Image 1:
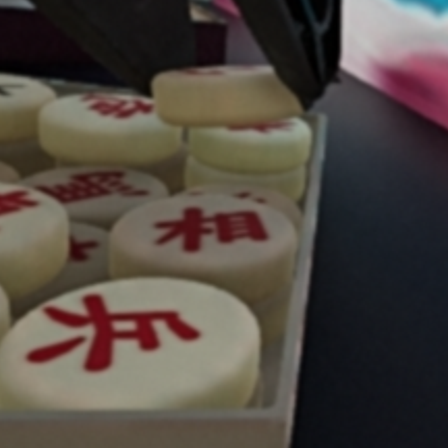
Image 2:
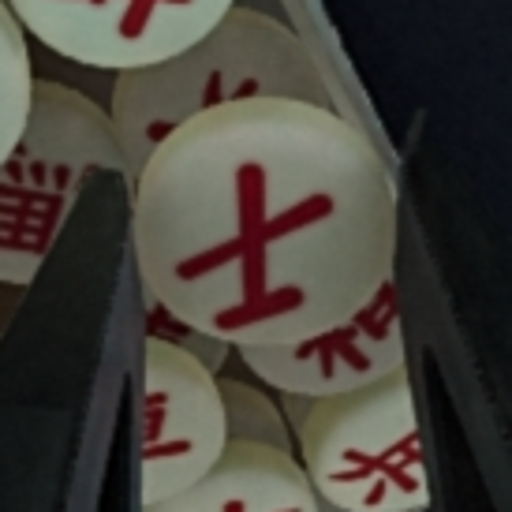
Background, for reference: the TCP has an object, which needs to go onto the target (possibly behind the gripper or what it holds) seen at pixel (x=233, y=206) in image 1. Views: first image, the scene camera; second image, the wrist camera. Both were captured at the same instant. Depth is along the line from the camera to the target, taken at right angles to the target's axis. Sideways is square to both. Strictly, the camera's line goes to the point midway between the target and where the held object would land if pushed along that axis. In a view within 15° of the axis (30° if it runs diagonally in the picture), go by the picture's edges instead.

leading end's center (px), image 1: (236, 118)
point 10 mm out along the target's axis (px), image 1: (236, 159)
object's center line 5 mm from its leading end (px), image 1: (233, 92)
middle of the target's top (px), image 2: (228, 126)
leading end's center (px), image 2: (263, 204)
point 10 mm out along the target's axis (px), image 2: (247, 163)
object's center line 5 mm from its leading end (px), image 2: (264, 226)
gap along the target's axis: 18.6 mm
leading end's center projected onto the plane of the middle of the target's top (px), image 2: (225, 131)
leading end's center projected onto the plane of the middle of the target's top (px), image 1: (230, 206)
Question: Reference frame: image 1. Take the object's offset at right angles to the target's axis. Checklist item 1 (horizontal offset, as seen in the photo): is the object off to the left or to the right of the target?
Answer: Left
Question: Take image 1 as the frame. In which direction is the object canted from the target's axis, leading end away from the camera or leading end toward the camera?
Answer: toward
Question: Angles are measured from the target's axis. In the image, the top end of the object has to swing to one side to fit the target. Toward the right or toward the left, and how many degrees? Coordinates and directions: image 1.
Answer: Toward the right, 9°
